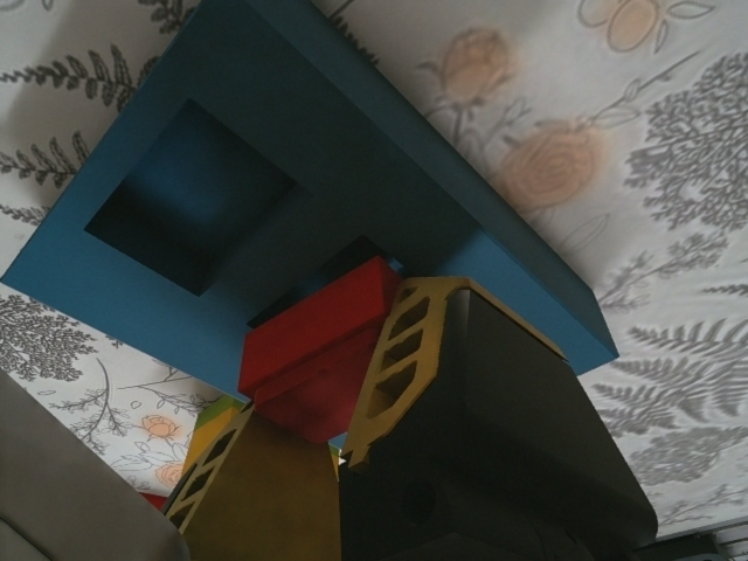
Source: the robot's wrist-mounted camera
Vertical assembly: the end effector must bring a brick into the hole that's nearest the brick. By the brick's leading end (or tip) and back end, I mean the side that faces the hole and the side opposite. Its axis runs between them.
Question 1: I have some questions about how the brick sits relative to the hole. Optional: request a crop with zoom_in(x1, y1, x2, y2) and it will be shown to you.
zoom_in(180, 150, 530, 500)
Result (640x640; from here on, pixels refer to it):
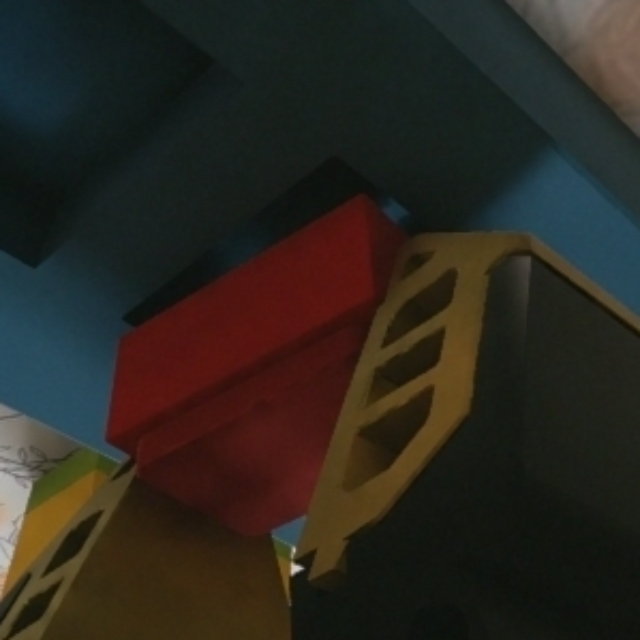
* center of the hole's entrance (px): (299, 298)
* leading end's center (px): (300, 322)
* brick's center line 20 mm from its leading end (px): (304, 429)
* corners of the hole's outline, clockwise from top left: (119, 318), (334, 153), (489, 276), (273, 407)
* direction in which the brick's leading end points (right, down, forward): [-0.07, -0.70, 0.71]
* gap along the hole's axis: 5 mm
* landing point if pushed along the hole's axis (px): (302, 296)
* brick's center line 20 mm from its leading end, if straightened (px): (293, 429)
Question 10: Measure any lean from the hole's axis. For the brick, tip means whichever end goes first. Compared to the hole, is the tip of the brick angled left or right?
Left.
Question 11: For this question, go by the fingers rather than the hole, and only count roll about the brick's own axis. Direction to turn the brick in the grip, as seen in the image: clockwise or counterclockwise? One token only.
counterclockwise
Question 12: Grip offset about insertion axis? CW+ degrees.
+8.1°
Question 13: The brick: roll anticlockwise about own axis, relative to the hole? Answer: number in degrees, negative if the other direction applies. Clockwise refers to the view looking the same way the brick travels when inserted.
-7.8
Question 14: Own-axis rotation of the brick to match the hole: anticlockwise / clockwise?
anticlockwise
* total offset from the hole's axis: 0 mm
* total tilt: 4.4 degrees
